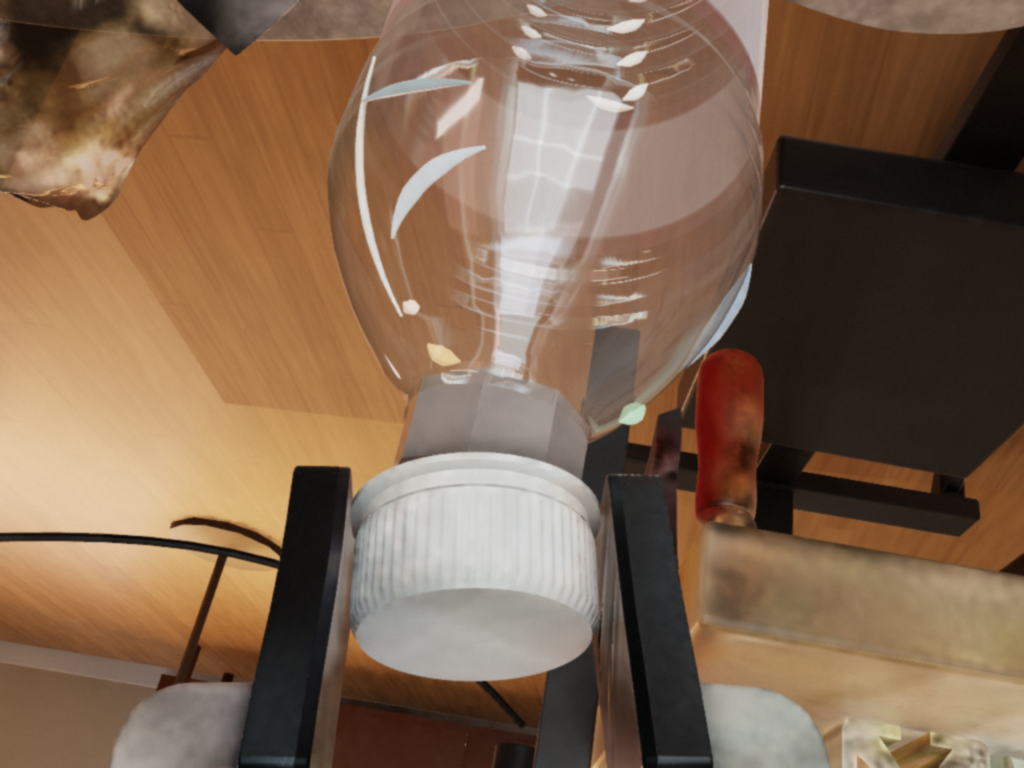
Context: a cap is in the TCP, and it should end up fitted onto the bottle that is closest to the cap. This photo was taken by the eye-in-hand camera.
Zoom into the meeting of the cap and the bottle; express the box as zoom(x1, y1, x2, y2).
zoom(290, 350, 680, 740)
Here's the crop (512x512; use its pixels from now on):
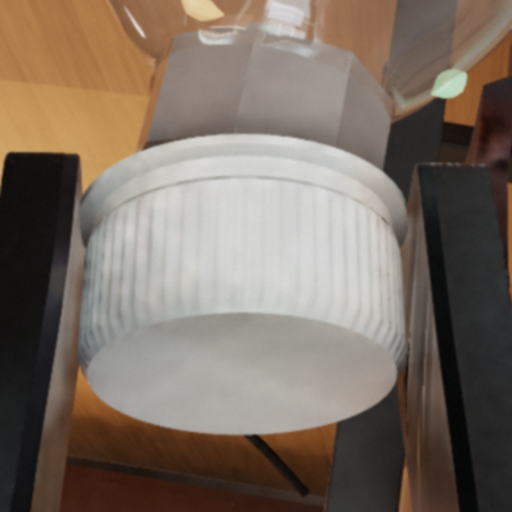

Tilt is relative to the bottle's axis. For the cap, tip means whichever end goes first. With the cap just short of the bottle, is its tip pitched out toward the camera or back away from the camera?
Back away from the camera

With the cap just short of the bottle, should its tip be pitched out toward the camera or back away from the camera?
Out toward the camera

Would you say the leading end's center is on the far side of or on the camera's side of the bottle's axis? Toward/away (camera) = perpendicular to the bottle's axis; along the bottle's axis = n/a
Camera's side

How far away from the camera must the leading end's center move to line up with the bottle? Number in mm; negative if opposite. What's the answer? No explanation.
2.9

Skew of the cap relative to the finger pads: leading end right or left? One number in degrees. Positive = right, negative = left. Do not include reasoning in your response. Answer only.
0

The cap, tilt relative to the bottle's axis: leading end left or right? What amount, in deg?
10° left

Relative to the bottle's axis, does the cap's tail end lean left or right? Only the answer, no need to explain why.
Right
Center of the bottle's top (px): (250, 193)
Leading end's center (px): (243, 220)
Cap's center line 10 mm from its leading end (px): (243, 319)
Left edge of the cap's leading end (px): (78, 211)
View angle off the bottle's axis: 66°
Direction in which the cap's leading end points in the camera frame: [-0.02, -0.80, 0.59]
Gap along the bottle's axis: 4.1 mm
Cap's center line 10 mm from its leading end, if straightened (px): (221, 321)
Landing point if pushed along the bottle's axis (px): (252, 181)
